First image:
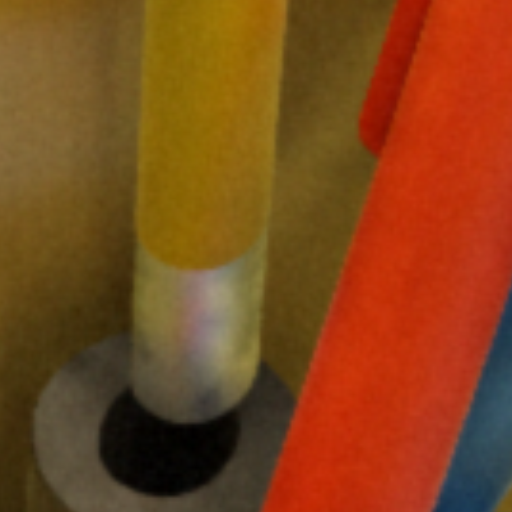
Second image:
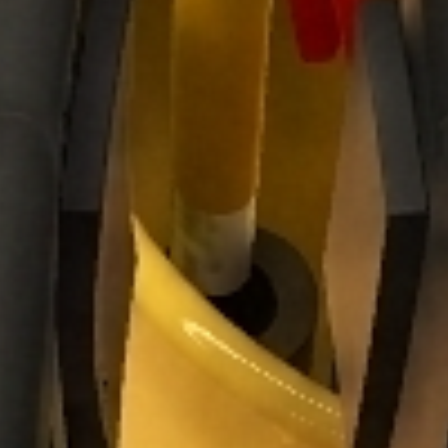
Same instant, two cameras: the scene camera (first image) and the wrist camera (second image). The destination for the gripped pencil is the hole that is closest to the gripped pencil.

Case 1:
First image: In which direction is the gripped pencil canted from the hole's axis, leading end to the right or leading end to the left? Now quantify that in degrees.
1 degree right

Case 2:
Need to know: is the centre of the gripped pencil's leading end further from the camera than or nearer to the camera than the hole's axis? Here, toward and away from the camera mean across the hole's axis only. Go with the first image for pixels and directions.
further

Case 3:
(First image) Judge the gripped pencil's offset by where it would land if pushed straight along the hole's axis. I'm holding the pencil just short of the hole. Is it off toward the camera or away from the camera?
It's off away from the camera.

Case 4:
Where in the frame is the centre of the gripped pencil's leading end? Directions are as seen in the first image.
(192, 377)

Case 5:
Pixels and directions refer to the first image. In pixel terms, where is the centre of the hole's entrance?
(169, 434)

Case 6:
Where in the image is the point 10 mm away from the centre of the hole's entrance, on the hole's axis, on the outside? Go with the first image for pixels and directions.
(177, 327)

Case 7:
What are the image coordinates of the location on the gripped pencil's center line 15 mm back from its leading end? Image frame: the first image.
(202, 212)

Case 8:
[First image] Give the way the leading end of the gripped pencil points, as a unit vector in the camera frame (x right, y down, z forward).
[-0.05, 0.63, 0.77]

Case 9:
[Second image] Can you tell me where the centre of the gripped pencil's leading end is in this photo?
(210, 261)

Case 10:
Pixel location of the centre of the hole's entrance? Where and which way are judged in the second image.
(232, 296)

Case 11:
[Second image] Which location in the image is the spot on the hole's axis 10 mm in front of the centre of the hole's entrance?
(236, 239)

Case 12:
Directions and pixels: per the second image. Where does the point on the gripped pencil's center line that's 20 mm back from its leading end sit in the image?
(215, 141)

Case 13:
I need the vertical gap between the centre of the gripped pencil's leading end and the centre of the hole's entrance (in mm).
0.9

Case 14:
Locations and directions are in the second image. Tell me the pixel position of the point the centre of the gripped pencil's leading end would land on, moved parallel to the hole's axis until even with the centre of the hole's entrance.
(209, 266)

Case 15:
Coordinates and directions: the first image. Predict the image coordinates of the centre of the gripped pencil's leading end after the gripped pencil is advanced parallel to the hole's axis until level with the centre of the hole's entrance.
(192, 387)

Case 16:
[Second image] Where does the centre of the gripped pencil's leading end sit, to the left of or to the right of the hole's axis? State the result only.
left

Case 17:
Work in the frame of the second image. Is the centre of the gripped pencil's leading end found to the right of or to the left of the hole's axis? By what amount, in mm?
2.3 mm left
